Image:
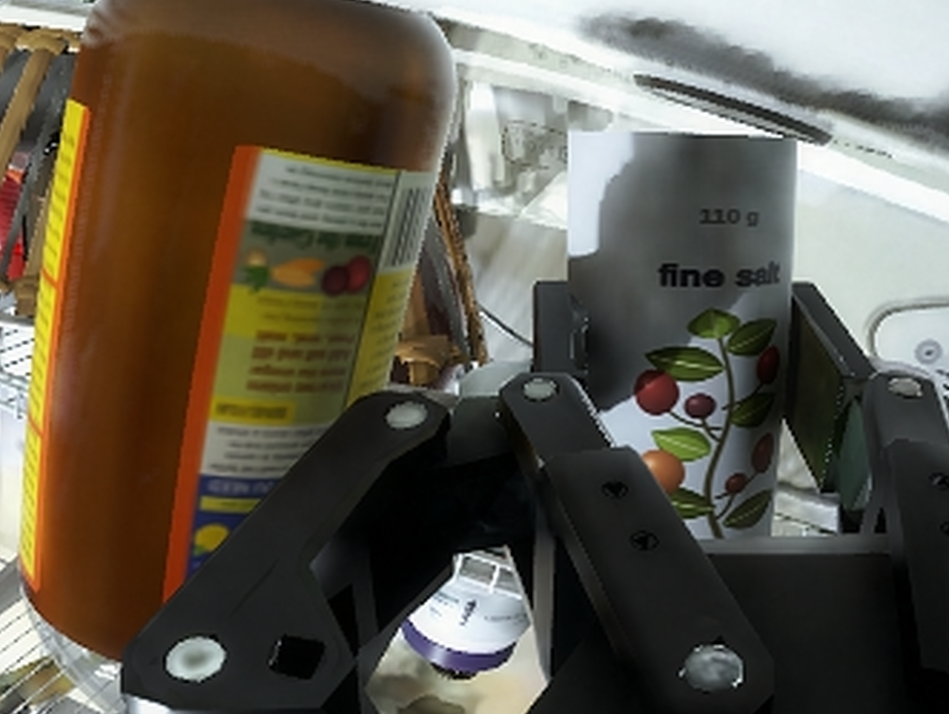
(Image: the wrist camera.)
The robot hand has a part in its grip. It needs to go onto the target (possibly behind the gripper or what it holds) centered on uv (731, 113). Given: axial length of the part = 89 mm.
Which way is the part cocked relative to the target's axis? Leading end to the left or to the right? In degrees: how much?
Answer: Left, 16°

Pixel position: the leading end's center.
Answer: (682, 132)

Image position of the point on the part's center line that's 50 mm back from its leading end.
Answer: (674, 407)

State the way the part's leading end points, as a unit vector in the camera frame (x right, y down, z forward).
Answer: [-0.01, -0.96, -0.28]

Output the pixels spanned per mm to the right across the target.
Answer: 5.2

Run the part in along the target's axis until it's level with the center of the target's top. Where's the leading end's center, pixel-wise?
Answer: (693, 95)
